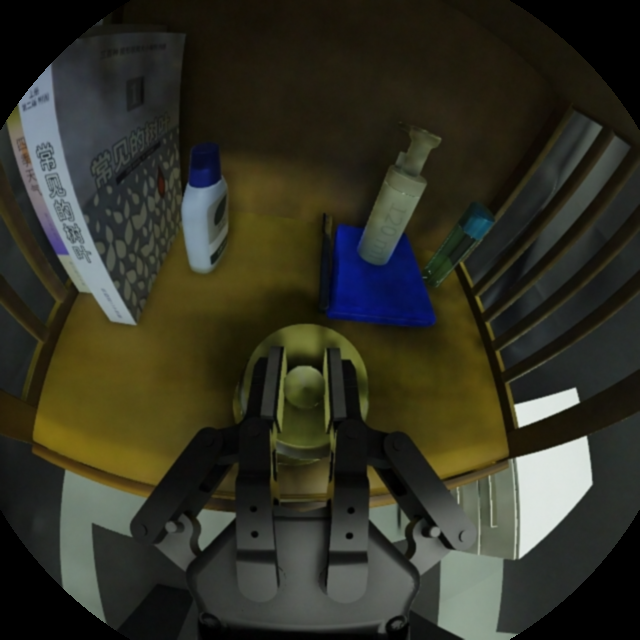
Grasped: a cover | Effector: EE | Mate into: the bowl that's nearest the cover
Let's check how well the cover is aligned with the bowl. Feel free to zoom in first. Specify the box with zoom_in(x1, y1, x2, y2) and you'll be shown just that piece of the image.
zoom_in(170, 260, 410, 500)
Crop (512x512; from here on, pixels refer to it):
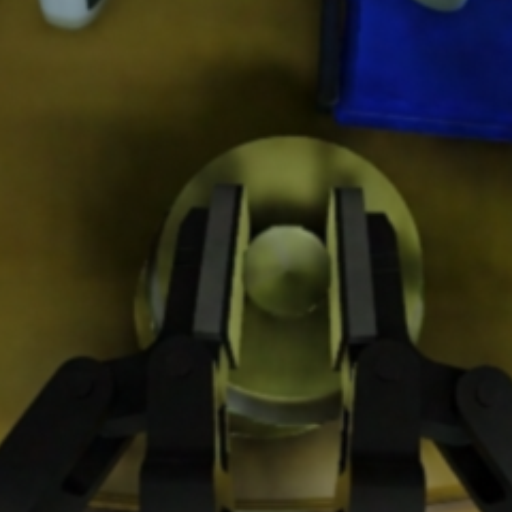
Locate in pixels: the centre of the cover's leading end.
[289, 267]
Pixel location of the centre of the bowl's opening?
[288, 281]
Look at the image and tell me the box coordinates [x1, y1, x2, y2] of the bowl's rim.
[153, 163, 412, 415]
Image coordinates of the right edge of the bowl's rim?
[413, 289]
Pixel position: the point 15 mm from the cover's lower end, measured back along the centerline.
[287, 269]
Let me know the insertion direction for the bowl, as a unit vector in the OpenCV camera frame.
[-0.25, 0.53, 0.81]
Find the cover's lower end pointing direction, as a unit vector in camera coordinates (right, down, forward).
[-0.03, 0.23, 0.97]
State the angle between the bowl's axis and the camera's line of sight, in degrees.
19.9
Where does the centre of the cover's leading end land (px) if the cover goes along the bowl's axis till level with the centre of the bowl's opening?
[277, 285]
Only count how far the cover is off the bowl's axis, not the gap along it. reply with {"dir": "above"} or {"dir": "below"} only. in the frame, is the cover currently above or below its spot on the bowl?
{"dir": "below"}
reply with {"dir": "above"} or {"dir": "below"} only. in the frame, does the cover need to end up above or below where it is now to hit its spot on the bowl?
{"dir": "above"}
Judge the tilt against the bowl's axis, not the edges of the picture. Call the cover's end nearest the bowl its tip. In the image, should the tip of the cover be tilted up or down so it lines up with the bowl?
down
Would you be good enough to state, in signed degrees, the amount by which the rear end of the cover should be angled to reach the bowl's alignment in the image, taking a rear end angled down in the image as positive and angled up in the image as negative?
-19.7°
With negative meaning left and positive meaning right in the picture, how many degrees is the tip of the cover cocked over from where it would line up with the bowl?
11.7°
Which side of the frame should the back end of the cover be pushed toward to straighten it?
Right
